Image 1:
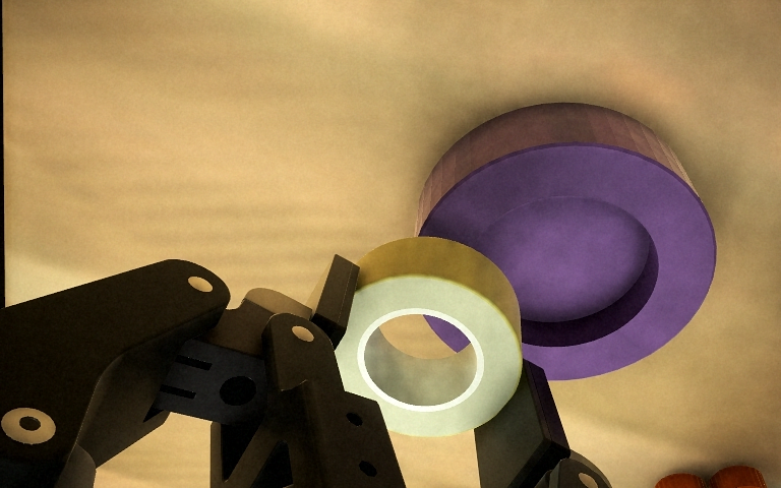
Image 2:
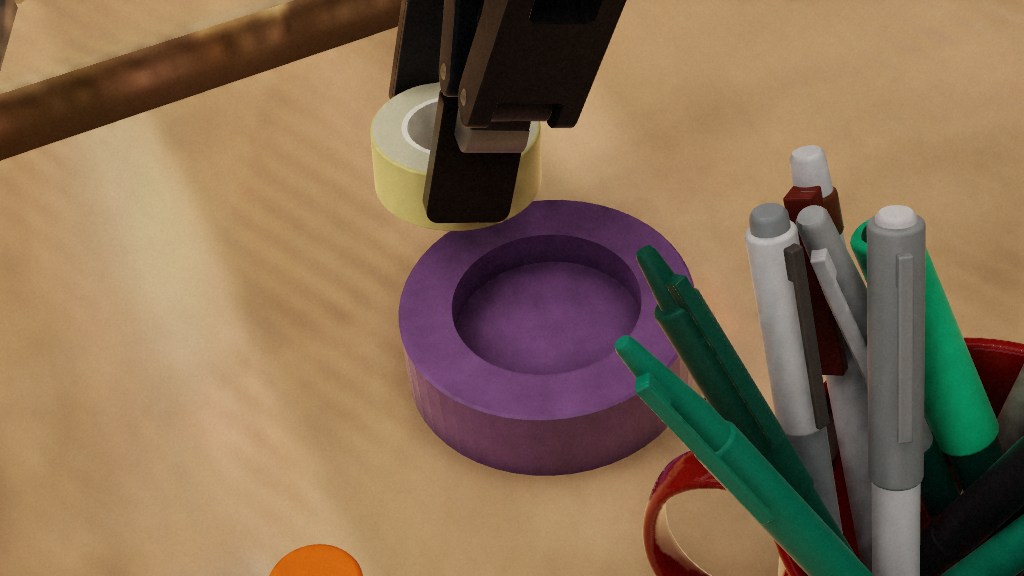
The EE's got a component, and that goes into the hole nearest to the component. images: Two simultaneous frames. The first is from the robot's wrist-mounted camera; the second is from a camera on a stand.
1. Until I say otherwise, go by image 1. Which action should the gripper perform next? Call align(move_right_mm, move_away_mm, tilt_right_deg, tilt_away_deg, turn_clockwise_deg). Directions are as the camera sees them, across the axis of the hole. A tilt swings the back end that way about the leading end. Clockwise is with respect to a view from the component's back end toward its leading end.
align(34.3, 6.3, 2, 7, 0)

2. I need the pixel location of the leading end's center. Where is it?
x=427, y=317

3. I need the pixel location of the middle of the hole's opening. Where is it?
x=559, y=277

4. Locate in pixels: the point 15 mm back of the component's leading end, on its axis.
x=421, y=353

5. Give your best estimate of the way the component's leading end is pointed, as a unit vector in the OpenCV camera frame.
[0.14, -0.46, 0.88]

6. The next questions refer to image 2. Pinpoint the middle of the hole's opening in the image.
x=546, y=302

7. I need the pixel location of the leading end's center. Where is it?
x=458, y=181

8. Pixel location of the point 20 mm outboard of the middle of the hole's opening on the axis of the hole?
x=541, y=250

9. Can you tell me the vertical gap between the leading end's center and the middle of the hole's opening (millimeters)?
20.9 mm

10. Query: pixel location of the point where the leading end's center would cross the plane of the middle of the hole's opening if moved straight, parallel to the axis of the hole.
x=465, y=235

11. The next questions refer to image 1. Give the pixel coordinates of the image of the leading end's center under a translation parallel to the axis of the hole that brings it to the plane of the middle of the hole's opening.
x=430, y=266

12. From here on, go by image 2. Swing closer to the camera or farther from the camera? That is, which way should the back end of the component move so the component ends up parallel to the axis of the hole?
closer

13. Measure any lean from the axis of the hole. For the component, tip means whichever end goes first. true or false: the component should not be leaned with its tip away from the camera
false

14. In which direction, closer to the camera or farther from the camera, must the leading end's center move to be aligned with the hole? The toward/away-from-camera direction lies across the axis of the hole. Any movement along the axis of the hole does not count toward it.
closer

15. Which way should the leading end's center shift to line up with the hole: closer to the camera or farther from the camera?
closer

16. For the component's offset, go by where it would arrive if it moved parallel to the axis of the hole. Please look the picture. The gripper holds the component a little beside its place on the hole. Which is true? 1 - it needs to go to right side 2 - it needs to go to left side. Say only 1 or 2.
1

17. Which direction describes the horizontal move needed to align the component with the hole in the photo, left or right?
Right
